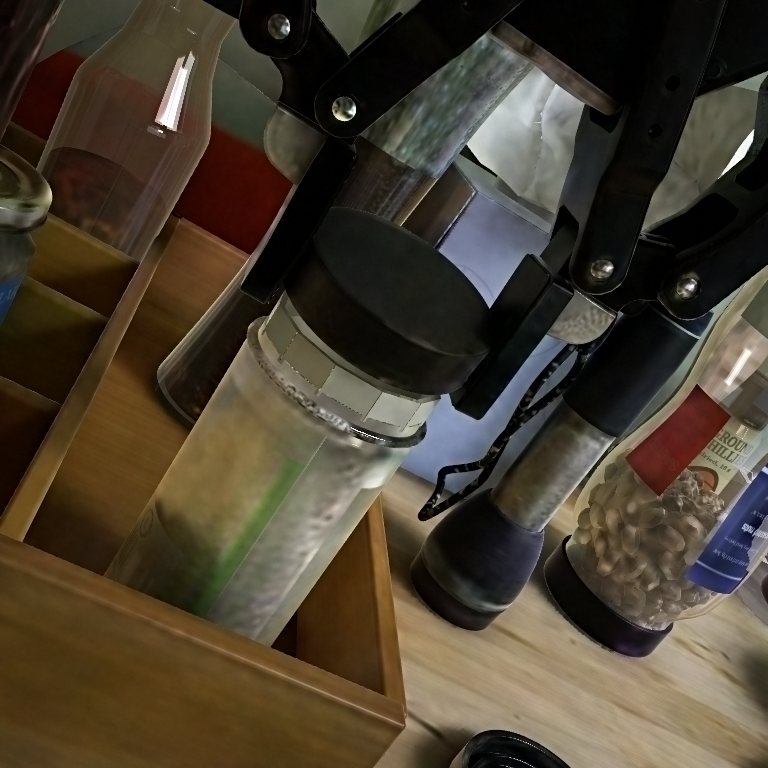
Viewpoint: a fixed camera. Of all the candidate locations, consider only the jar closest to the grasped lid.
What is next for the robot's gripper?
Tilt the grasped lid's back end 11.0° away from the viewer, pivoting on its lower end. Shift the grasped lid 0.6 mm toward the viewer. Then guide it straight on.
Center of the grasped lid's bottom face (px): (377, 316)
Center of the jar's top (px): (362, 343)
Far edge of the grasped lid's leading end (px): (403, 279)
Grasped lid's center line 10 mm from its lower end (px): (400, 284)
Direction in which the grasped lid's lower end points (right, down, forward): [-0.52, 0.69, 0.50]
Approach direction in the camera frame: [-0.53, 0.78, 0.33]
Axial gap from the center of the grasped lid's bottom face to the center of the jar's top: 7.3 mm
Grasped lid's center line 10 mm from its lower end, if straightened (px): (401, 280)
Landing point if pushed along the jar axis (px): (361, 341)
